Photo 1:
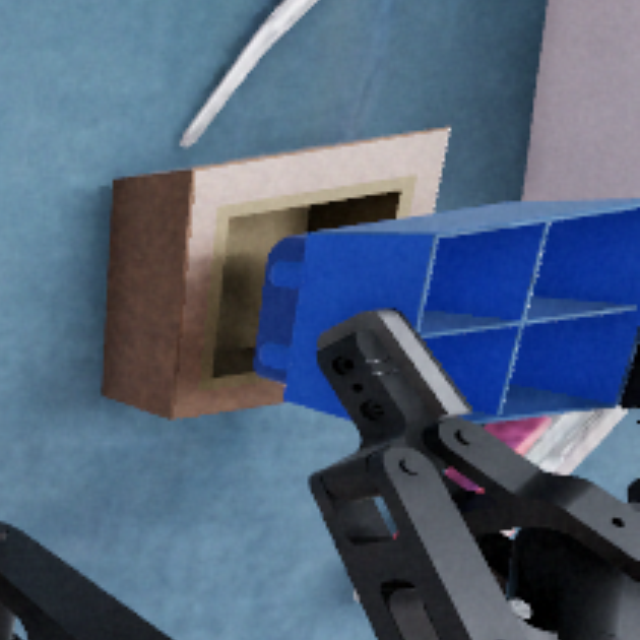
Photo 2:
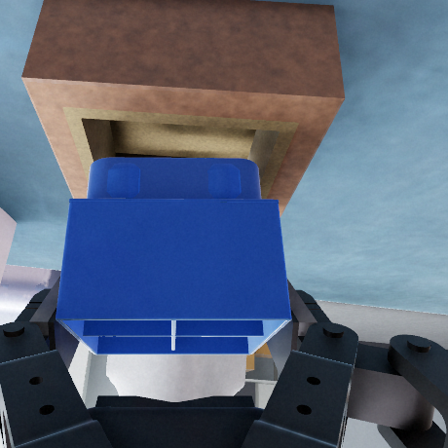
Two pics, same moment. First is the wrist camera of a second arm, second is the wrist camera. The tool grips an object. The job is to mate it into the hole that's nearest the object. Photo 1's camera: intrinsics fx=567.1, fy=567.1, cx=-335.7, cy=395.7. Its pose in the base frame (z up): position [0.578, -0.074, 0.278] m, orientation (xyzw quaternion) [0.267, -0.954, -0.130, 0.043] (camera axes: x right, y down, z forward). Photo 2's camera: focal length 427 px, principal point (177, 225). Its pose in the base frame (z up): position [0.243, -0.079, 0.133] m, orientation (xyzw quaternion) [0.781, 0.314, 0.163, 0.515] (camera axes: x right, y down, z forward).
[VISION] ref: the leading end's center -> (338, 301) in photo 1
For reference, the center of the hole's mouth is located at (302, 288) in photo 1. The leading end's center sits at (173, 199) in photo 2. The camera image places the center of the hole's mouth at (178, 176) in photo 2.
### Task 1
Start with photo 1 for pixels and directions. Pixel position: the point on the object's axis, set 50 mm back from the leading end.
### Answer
(511, 321)
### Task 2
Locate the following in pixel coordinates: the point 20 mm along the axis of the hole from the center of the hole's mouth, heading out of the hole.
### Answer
(359, 292)
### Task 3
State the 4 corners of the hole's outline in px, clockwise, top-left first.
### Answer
(228, 217), (401, 189), (371, 354), (211, 378)
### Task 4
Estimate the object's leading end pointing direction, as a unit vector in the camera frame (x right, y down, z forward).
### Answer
[0.06, -0.29, 0.96]
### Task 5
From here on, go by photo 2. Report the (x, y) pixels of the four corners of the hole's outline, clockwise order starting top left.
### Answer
(80, 118), (279, 131), (246, 218), (107, 208)
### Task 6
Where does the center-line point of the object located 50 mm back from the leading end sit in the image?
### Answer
(173, 328)
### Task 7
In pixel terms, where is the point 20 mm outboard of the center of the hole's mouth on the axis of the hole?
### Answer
(174, 220)
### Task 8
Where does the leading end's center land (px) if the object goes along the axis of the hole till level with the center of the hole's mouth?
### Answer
(176, 171)
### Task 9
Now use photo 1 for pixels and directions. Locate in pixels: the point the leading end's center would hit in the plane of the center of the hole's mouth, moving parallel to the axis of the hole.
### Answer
(303, 298)
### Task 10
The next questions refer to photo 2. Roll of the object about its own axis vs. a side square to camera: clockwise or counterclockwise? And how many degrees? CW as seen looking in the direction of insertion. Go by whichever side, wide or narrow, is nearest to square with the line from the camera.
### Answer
0°
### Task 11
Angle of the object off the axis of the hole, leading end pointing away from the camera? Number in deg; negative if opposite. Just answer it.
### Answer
0
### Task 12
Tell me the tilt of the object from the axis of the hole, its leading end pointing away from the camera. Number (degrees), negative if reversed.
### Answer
0
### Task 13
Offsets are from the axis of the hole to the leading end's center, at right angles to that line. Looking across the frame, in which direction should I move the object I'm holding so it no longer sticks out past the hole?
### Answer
To the right.
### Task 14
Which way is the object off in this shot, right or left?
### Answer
It's off to the left.
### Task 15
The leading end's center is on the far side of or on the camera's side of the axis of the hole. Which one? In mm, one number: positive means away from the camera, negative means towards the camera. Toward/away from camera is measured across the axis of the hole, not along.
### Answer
-4.2
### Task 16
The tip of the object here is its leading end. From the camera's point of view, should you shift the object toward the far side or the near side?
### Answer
The far side
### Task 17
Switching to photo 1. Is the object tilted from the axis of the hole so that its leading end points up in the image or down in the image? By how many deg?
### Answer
up, 1°
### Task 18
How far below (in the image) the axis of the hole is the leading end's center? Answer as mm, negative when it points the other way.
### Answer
3.9
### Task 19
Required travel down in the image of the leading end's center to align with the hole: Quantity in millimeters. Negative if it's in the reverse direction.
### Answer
-3.9
